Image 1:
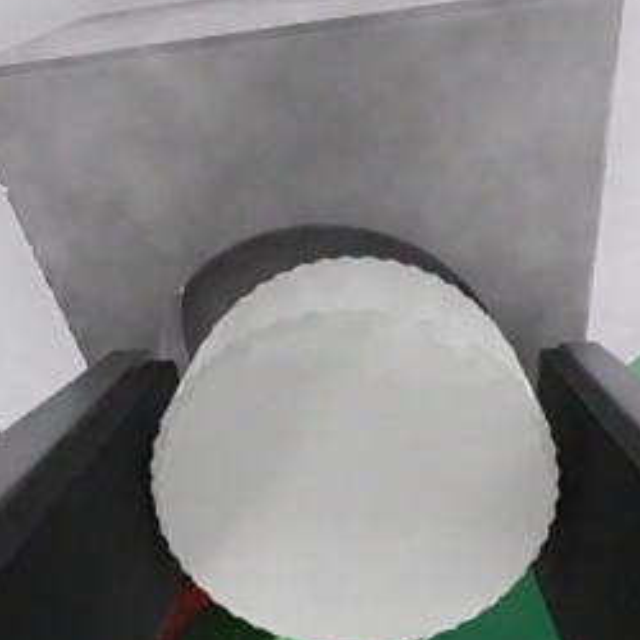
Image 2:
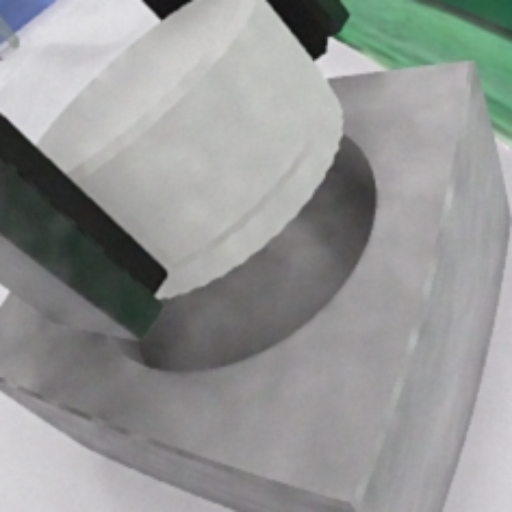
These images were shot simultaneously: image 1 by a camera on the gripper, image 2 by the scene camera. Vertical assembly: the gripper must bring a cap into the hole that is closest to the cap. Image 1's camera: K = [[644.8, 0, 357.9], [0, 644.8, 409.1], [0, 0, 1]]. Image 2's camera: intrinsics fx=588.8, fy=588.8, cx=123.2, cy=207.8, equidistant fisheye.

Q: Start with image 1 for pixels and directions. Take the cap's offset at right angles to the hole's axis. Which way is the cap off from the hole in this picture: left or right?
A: right
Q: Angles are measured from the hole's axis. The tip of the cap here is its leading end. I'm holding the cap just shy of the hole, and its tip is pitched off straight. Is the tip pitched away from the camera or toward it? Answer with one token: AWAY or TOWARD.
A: AWAY
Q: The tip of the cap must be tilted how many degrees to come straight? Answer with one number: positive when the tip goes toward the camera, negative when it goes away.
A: +12°
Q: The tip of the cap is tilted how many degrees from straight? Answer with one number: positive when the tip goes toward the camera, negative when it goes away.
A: -12°
